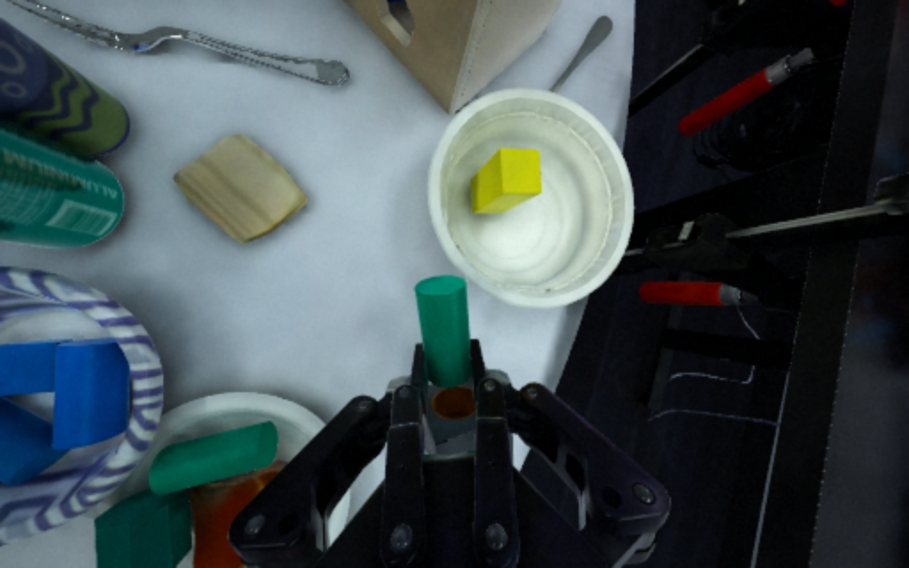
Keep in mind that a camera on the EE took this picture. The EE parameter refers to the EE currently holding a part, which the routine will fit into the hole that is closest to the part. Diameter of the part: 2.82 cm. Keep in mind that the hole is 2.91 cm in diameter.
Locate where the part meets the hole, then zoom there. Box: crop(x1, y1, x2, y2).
crop(330, 260, 560, 490)
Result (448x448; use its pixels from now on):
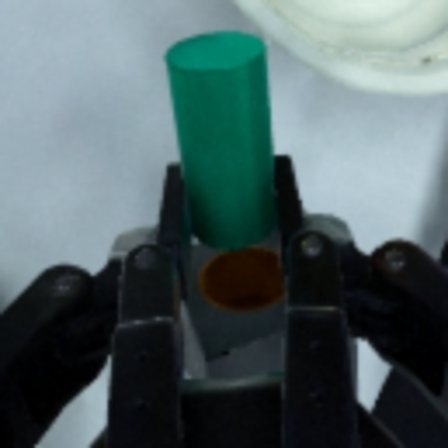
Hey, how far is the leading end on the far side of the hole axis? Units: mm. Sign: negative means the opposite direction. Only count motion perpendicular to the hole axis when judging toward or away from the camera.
2
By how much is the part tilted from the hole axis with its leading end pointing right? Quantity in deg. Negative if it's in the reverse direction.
1
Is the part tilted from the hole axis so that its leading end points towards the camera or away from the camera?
Away
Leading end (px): (233, 219)
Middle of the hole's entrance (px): (246, 276)
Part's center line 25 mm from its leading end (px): (226, 153)
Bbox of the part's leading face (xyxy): [189, 191, 277, 251]
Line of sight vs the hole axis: 52 degrees
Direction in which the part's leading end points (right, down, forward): [0.08, 0.92, 0.37]
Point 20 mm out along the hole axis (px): (241, 222)
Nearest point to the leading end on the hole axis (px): (241, 222)
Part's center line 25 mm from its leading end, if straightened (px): (227, 148)
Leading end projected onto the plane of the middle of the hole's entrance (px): (238, 272)
